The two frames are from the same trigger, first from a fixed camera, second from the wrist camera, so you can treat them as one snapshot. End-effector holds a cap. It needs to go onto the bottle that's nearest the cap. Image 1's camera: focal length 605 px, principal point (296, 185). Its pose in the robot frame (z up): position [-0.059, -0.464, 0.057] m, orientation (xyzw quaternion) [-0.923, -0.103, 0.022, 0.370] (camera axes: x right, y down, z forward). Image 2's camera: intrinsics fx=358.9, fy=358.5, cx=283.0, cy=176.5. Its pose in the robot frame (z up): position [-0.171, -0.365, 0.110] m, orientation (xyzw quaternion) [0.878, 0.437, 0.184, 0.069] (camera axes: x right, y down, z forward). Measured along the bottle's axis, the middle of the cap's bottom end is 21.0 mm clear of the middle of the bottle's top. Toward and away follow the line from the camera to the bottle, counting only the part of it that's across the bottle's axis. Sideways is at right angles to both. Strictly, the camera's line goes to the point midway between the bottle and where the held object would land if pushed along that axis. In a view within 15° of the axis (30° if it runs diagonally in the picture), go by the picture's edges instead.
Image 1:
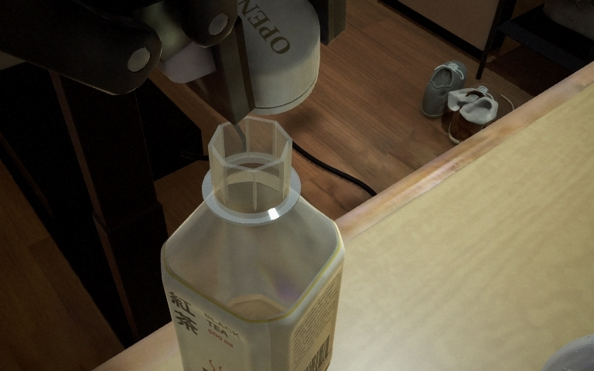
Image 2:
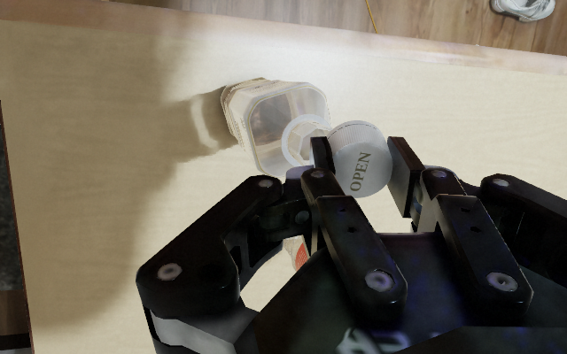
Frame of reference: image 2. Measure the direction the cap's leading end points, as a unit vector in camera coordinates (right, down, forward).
[0.02, -0.53, 0.84]

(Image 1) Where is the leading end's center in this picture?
(265, 68)

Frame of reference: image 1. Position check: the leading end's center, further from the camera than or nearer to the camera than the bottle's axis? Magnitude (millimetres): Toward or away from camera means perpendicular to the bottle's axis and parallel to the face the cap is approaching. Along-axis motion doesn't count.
Further, 9.0 mm

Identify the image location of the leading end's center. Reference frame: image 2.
(353, 149)

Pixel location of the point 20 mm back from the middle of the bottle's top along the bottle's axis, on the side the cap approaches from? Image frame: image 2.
(334, 157)

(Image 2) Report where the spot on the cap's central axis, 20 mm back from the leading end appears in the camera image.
(359, 170)

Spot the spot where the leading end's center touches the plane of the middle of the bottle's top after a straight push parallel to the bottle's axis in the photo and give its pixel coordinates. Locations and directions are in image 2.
(336, 141)

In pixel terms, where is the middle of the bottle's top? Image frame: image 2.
(319, 149)

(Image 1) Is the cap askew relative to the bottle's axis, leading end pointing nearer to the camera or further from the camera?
Further

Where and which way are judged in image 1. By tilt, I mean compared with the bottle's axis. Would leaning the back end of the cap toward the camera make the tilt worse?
Yes

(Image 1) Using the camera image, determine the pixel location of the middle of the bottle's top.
(250, 142)

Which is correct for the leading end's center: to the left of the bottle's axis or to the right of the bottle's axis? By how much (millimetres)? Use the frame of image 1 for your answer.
Right, 4.8 mm

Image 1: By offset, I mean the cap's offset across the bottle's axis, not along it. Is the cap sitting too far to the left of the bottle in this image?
No

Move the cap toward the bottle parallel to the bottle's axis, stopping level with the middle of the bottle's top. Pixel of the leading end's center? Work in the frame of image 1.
(265, 123)

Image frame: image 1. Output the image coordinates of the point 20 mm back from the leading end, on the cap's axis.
(263, 27)

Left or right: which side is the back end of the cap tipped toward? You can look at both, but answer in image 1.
Left

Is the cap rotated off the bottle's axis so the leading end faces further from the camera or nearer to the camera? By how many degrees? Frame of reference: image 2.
Further, 7°

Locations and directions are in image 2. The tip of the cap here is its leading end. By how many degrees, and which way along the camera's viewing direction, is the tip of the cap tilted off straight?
7° away from the camera

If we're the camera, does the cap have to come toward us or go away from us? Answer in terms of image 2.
toward us

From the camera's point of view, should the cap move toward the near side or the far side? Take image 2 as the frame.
Toward the near side.
